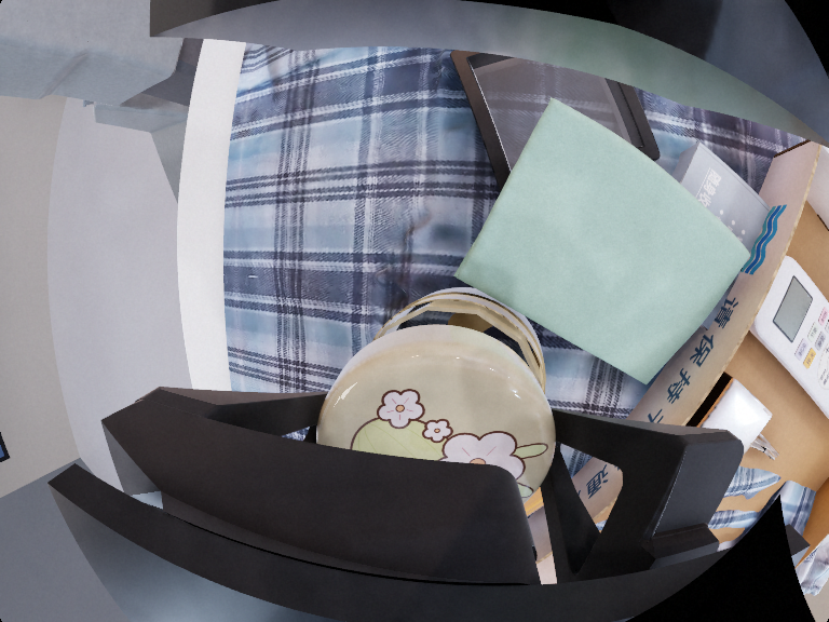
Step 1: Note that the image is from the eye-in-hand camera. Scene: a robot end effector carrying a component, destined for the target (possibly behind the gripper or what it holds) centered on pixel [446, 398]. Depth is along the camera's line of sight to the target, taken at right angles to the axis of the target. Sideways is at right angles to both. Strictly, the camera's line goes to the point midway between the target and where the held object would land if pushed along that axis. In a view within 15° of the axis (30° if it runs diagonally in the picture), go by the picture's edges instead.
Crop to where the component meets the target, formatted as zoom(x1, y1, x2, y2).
zoom(220, 210, 620, 610)
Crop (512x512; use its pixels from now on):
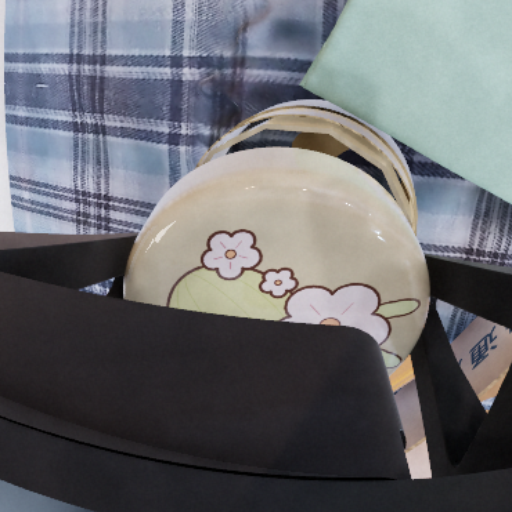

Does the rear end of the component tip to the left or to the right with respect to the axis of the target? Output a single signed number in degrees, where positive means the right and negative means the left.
+14

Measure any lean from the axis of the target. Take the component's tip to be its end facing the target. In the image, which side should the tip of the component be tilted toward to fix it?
Right

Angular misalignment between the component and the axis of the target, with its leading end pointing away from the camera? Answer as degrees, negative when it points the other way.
0

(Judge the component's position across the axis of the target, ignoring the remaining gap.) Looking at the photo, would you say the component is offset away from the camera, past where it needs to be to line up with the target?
Yes

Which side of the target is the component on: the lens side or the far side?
the far side

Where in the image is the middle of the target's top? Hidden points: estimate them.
(290,241)

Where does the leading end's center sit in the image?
(276,281)

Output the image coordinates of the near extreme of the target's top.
(341,134)

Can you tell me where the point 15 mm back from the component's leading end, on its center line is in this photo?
(275,315)

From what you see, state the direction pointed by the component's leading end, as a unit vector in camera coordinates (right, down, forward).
[0.07, -0.27, 0.96]

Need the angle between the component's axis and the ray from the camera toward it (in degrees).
34°

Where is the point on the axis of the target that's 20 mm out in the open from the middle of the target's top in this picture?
(273,273)

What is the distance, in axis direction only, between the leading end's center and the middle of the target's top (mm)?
13 mm

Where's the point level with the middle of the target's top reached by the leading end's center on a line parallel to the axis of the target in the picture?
(287,260)
